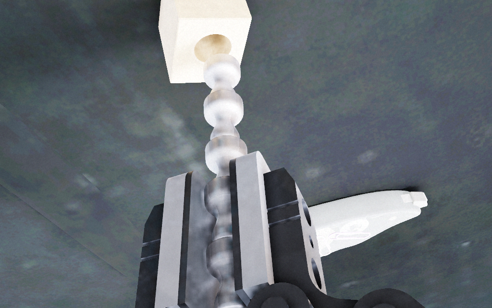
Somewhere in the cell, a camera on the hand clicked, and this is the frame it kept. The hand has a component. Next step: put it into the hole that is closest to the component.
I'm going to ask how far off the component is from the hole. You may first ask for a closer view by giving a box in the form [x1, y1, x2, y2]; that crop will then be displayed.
[140, 0, 320, 180]
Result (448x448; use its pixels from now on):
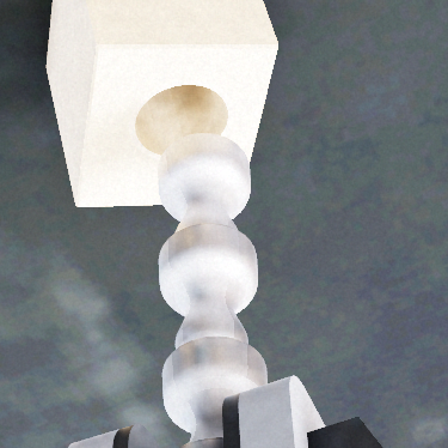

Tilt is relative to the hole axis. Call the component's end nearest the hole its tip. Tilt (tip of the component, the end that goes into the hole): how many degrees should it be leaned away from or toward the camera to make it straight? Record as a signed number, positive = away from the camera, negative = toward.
-8°

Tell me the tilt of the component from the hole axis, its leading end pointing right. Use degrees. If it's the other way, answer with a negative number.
9

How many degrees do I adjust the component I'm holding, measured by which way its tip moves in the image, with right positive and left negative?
-9°

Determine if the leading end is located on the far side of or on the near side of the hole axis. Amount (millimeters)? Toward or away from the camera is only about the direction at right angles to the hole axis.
Near side, 1.4 mm

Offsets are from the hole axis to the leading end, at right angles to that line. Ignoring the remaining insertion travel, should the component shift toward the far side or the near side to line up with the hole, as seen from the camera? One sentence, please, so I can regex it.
It should shift toward the far side.
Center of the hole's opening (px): x=181, y=121
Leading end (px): x=203, y=167
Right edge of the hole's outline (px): x=227, y=108
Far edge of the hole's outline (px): x=191, y=154
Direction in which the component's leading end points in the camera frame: [-0.06, -0.73, 0.68]
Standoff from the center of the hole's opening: 9.9 mm
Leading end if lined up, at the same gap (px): x=197, y=178
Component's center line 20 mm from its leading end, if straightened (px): x=240, y=294
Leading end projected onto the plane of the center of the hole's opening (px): x=187, y=111
